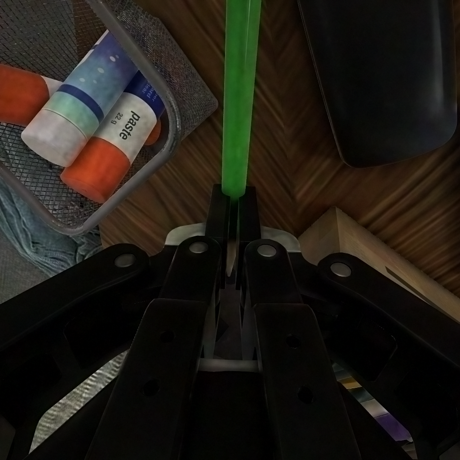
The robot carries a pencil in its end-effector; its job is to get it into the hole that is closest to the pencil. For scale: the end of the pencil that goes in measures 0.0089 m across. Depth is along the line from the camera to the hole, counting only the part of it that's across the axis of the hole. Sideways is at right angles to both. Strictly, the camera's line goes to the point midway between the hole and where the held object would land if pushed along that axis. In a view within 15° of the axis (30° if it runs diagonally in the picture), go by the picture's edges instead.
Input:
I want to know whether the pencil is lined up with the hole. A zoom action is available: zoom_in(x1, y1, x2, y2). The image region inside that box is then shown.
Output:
zoom_in(190, 220, 300, 330)
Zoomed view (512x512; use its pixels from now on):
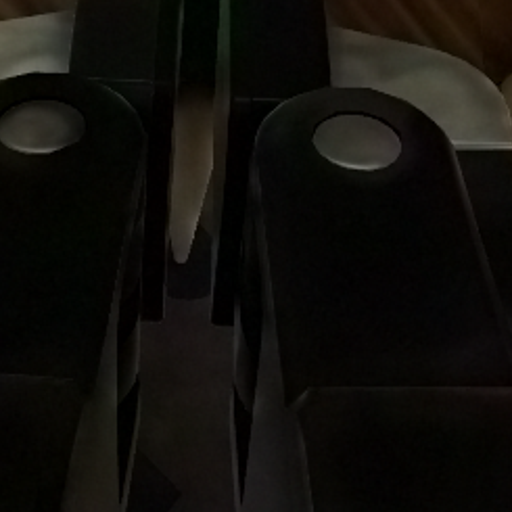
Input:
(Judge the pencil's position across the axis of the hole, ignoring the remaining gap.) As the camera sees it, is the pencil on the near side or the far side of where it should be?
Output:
the near side
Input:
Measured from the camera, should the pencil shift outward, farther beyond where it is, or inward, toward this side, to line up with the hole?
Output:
Outward
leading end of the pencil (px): (180, 258)
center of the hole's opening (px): (165, 248)
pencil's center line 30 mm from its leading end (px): (194, 6)
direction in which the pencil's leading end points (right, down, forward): [-0.04, 0.82, 0.57]
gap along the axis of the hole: 2.9 mm
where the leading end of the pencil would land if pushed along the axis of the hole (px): (168, 277)
